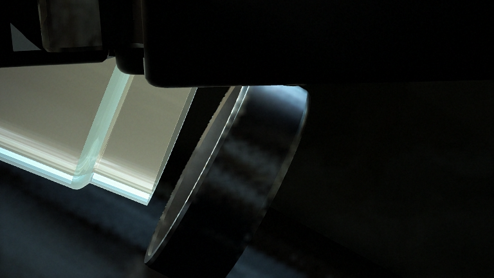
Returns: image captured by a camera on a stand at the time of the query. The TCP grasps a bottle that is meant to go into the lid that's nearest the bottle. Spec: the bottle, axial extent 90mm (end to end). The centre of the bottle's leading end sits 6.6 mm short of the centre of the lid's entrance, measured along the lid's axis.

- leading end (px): [184, 113]
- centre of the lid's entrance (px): [197, 162]
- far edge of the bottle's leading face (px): [181, 112]
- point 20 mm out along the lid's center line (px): [105, 113]
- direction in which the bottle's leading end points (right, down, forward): [0.92, 0.38, 0.09]
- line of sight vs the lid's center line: 85°
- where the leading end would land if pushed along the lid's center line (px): [214, 129]
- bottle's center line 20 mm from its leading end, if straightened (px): [92, 64]
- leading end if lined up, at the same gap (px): [167, 146]
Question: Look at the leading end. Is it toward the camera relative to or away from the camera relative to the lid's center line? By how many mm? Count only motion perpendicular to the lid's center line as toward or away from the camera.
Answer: Unclear from this view: somewhere between 8.0 mm toward and 2.0 mm away. I'd look again from closer, or from another side.
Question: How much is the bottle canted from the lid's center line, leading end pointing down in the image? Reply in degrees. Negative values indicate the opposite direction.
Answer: -6
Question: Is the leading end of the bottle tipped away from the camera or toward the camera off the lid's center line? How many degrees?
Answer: 1° toward
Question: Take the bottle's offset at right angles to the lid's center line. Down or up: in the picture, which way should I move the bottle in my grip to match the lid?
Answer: down
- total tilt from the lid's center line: 6°
